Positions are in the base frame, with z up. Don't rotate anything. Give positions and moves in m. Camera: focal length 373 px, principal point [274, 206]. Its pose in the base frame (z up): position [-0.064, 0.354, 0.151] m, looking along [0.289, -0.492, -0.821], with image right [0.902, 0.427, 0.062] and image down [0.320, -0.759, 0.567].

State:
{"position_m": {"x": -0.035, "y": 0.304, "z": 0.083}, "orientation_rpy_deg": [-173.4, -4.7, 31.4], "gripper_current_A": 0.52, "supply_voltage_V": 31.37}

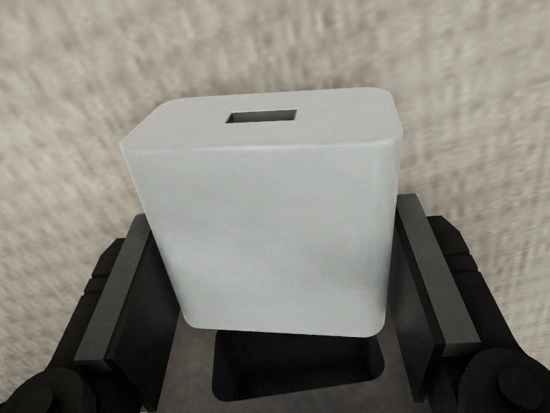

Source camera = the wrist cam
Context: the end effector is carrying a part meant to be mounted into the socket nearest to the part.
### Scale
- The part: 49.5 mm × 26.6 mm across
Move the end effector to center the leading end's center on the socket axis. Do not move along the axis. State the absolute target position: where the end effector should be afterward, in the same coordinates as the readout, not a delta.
{"x": -0.035, "y": 0.304, "z": 0.081}

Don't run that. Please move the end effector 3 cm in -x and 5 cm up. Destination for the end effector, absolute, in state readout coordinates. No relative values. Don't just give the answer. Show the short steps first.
Now at {"x": -0.035, "y": 0.304, "z": 0.083}
Move by {"x": -0.030, "y": 0.000, "z": 0.050}
x: -0.035 - 0.030 = -0.065
y: 0.304 + 0.000 = 0.304
z: 0.083 + 0.050 = 0.133
Final answer: {"x": -0.065, "y": 0.304, "z": 0.133}

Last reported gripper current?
0.52 A
